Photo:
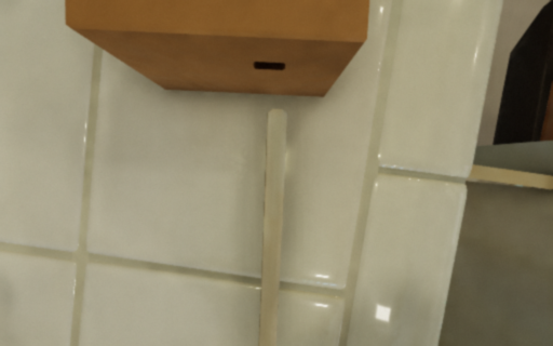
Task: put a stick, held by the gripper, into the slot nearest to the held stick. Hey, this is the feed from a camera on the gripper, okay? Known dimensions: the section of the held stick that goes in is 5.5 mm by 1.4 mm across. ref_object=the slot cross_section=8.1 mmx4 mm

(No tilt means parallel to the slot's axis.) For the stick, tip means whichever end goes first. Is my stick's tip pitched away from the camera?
No.

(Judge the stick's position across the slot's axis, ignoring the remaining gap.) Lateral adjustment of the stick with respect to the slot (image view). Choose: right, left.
Left
